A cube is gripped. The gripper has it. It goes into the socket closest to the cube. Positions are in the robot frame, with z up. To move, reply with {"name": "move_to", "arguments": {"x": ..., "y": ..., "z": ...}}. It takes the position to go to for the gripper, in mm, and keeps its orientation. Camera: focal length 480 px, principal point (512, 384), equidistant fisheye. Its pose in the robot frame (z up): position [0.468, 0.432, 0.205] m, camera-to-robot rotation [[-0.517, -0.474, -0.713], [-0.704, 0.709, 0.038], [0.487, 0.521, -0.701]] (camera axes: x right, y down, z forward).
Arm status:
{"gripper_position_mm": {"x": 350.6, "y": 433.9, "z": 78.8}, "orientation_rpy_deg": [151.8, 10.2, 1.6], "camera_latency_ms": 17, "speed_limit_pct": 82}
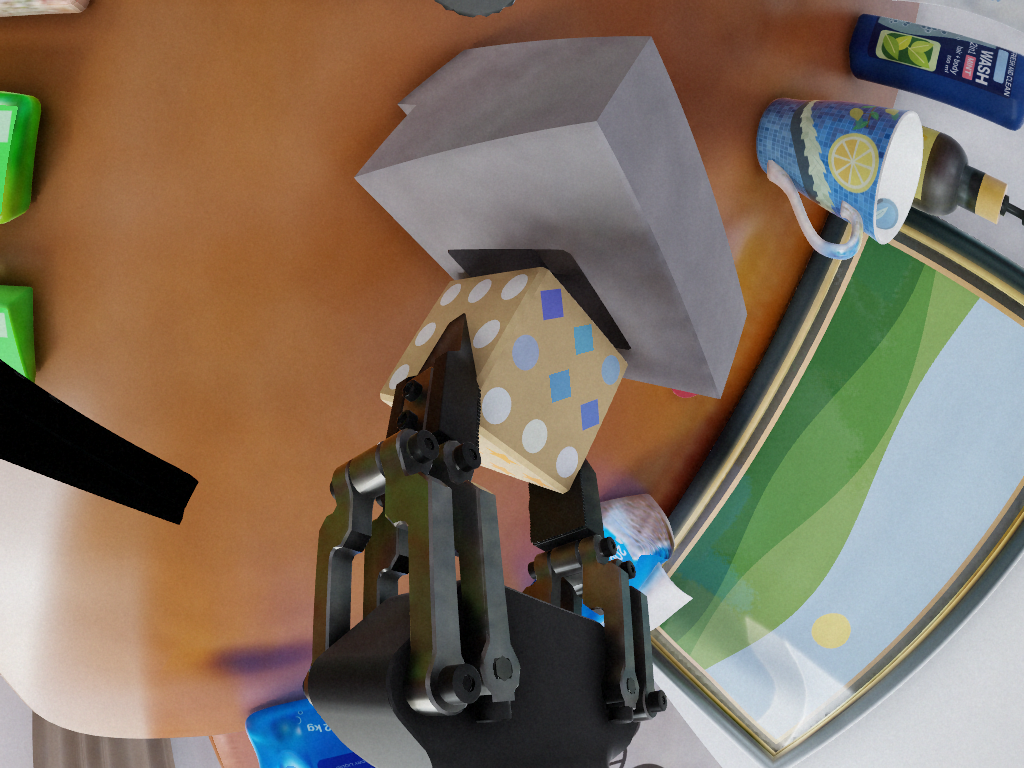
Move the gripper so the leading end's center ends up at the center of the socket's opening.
{"name": "move_to", "arguments": {"x": 358.8, "y": 429.4, "z": 81.0}}
